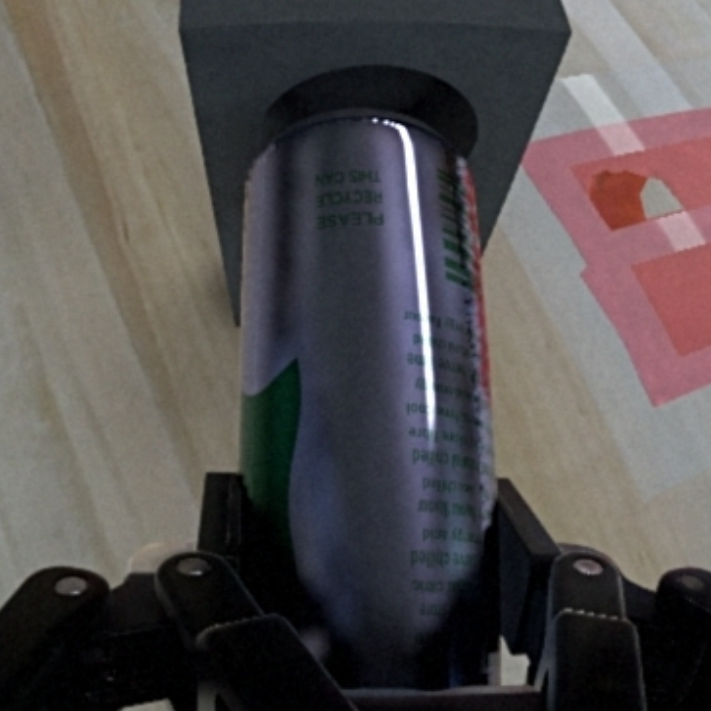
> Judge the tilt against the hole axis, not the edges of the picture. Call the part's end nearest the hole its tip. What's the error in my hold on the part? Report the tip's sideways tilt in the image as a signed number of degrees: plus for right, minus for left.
3°
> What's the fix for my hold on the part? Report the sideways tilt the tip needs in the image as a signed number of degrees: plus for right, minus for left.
-3°
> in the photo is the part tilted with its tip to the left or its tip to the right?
right
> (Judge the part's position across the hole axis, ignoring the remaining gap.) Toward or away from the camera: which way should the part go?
Away from the camera
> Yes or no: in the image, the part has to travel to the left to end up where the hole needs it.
No
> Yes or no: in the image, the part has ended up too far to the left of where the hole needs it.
Yes
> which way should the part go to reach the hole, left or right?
right
